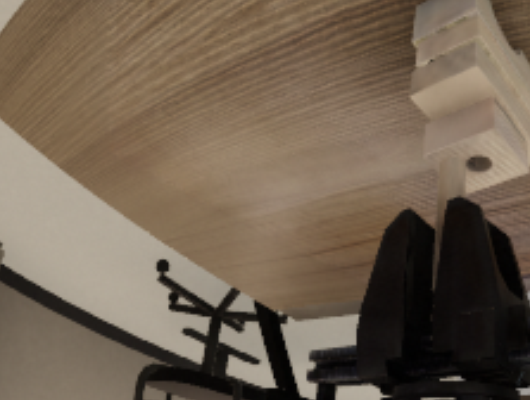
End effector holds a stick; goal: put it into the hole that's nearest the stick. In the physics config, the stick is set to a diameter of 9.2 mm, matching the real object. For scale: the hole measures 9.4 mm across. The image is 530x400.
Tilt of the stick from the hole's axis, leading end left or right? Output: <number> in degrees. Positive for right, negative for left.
+1
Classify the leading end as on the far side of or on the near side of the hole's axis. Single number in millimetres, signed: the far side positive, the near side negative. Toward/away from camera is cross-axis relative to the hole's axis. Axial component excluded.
-8
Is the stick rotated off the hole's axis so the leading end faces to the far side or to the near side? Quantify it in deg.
0°
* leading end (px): [452, 164]
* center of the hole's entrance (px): [479, 164]
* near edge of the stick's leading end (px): [452, 156]
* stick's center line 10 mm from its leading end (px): [451, 188]
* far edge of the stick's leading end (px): [453, 173]
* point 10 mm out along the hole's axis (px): [479, 186]
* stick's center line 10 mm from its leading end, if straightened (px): [452, 188]
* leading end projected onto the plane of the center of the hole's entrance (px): [452, 151]
